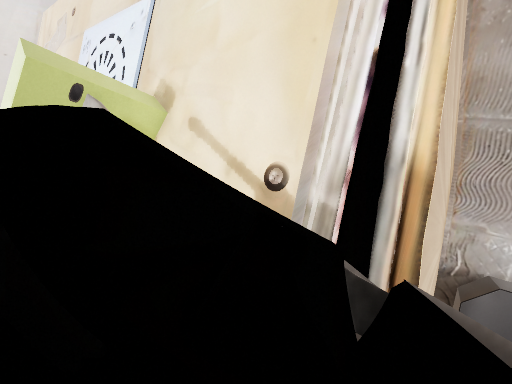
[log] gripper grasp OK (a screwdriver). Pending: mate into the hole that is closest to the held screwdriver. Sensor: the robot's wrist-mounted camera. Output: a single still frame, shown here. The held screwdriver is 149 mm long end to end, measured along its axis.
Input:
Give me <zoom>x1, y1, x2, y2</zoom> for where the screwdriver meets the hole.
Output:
<zoom>30, 30, 130, 130</zoom>
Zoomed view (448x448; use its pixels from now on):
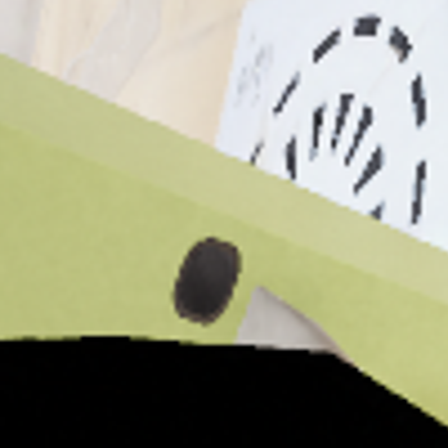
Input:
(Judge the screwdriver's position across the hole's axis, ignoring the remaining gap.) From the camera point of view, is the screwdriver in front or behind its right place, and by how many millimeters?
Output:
In front, 6 mm
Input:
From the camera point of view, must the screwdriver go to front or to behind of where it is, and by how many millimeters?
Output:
To behind, 6 mm
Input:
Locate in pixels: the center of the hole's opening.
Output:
(206, 281)
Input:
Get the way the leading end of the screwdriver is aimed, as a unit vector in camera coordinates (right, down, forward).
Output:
[-0.75, -0.56, 0.35]
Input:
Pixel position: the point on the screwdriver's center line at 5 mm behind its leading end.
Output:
(273, 335)
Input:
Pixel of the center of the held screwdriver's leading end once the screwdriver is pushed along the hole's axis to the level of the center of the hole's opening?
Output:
(203, 226)
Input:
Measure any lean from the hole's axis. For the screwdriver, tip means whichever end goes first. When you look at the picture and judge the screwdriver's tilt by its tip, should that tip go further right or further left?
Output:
The tip should go further right.
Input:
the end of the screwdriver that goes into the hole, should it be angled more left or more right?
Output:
right
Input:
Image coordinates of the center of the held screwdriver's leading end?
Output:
(249, 315)
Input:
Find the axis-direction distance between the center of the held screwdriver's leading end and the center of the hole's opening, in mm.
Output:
24
